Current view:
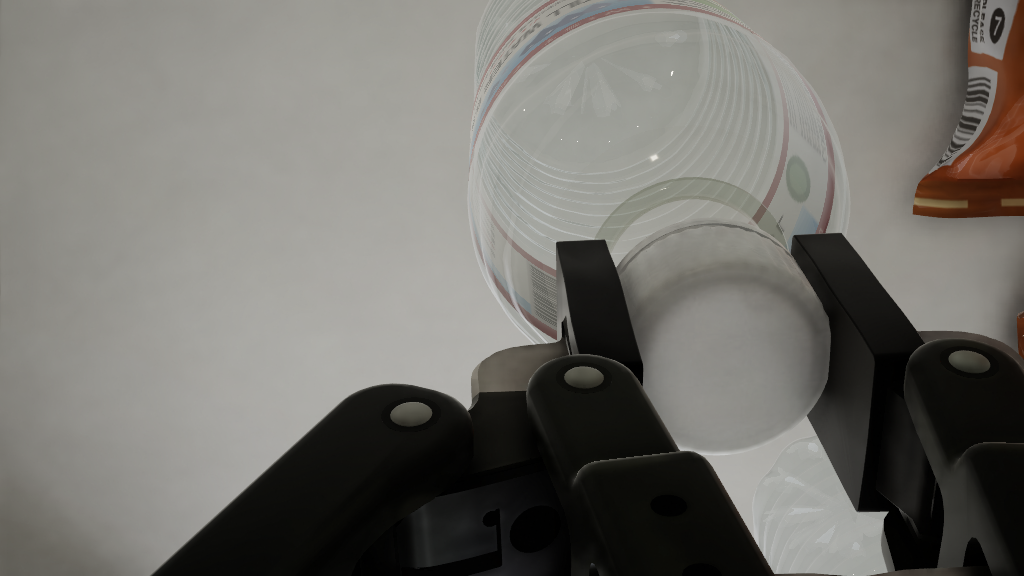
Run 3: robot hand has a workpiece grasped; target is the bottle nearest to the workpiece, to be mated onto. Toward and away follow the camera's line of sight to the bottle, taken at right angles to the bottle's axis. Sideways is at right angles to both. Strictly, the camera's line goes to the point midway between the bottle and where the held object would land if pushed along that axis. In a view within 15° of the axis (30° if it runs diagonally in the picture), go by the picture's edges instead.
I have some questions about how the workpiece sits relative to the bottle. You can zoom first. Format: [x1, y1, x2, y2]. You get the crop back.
[440, 140, 870, 570]
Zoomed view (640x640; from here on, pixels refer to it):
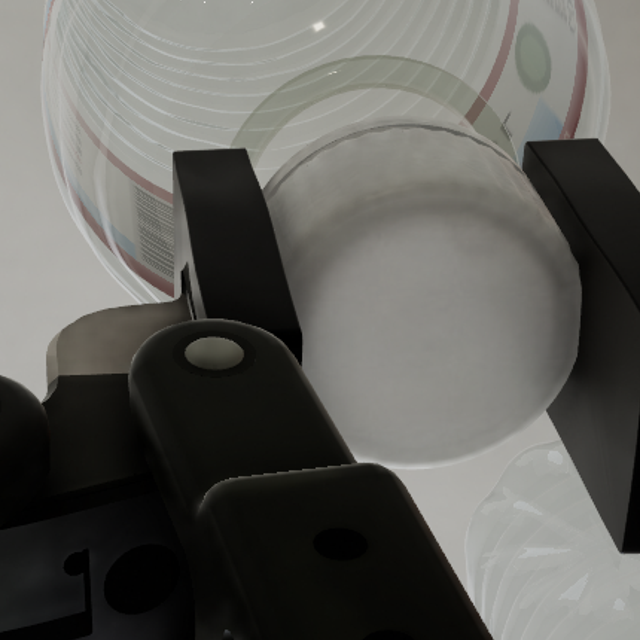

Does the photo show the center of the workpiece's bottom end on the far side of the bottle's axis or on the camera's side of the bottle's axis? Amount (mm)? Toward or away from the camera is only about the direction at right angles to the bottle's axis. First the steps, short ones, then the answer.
Leading end at [393, 261], bottle at [370, 207]
Gap along the axis ≈ 9.3 mm
Pushed straight on, it lands at [376, 223]
Its miss has a component of 17.8 px away from the camera
Scale that way ≈ 9.51 px/mm
Offset = 17.8 / 9.51 = 1.9 mm
Final answer: Far side, 1.9 mm

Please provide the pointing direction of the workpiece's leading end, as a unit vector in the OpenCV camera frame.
[-0.03, -0.38, 0.92]

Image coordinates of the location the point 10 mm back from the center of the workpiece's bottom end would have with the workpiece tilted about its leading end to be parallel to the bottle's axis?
[412, 305]

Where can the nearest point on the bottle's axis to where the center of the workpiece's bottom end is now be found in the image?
[386, 243]
